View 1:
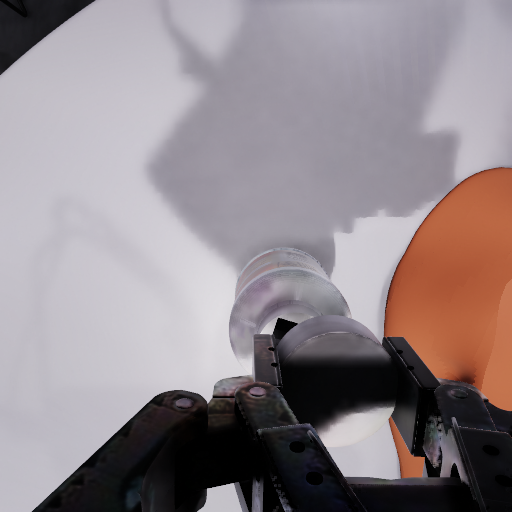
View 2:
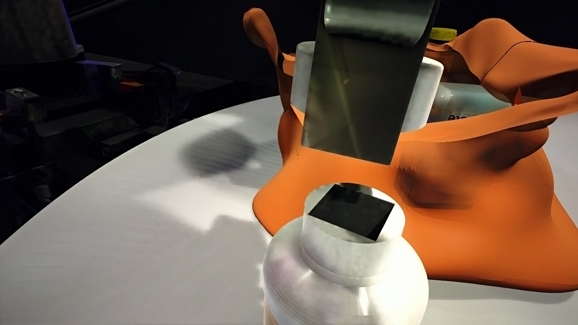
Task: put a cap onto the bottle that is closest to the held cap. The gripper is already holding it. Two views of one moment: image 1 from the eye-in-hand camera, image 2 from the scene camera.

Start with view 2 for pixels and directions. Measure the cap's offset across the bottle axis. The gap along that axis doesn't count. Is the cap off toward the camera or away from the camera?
away from the camera
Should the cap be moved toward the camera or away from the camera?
toward the camera
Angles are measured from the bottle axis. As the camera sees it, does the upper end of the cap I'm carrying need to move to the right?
No
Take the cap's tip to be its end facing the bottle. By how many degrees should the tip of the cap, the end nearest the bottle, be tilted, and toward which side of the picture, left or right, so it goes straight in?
3° to the right
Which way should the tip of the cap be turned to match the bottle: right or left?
Right
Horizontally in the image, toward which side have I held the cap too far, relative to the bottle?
The left.
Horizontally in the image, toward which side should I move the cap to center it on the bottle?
The right.
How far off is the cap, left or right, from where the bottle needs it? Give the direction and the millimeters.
4 mm left
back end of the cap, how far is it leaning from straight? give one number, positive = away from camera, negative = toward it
+3°
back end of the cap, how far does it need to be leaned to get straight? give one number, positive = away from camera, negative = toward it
-3°
